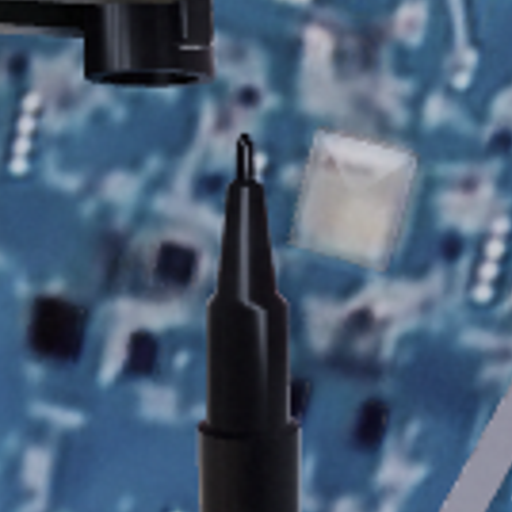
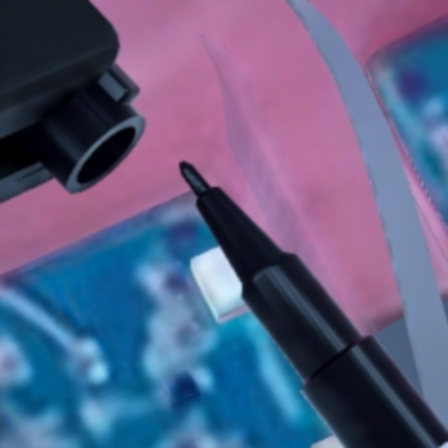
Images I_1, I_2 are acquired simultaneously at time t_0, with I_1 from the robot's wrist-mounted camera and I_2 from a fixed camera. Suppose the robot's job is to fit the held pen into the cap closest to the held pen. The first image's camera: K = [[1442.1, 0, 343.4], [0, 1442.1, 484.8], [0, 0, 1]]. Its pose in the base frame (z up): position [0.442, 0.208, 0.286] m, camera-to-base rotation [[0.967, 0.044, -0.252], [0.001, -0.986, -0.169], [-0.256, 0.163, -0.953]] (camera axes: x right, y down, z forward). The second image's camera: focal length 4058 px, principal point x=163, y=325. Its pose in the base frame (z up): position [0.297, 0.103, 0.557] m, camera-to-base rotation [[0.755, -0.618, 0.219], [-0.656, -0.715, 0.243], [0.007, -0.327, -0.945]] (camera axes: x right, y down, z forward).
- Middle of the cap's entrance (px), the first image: x=150, y=77
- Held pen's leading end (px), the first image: x=244, y=132
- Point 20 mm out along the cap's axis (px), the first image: x=152, y=317
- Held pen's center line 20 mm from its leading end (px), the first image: x=247, y=357
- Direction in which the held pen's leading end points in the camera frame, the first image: [0.01, -0.94, -0.33]
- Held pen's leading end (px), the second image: x=180, y=162
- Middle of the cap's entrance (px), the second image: x=105, y=154
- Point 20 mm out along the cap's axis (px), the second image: x=234, y=291
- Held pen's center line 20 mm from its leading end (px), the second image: x=298, y=313
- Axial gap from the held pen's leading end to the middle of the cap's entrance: 4.1 mm
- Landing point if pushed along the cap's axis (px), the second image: x=155, y=134
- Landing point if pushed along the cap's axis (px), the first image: x=244, y=83

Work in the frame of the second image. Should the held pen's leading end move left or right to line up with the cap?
Left

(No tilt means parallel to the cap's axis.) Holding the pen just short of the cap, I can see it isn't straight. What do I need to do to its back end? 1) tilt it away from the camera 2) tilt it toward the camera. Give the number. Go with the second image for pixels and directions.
2

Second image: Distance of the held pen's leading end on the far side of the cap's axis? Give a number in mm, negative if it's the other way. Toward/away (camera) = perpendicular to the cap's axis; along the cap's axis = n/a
+6.5

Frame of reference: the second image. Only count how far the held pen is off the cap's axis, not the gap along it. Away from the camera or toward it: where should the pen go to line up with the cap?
Toward it

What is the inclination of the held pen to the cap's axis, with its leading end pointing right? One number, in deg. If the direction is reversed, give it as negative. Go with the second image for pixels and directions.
+6

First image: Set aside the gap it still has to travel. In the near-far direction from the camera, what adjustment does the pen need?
Move it nearer the camera.

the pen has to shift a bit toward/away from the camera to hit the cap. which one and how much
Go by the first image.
toward, 2.4 mm
